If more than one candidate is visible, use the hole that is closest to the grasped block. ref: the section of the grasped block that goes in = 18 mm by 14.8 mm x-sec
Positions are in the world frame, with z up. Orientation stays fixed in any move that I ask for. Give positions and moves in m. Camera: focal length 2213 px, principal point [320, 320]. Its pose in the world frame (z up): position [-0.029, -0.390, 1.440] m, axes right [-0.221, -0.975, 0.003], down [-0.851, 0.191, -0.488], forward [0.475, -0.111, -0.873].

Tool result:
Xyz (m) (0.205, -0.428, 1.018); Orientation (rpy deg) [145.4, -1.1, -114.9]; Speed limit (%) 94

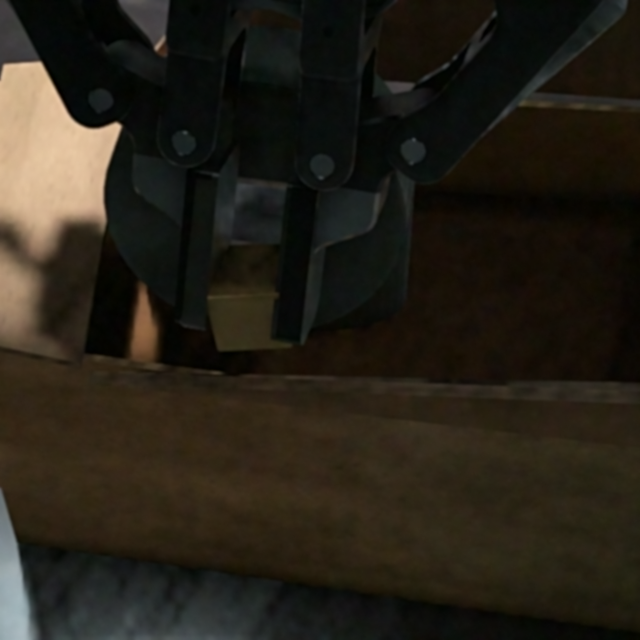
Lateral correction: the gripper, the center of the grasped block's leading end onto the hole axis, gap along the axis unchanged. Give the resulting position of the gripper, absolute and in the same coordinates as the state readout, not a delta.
(0.207, -0.422, 1.018)
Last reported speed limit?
94%
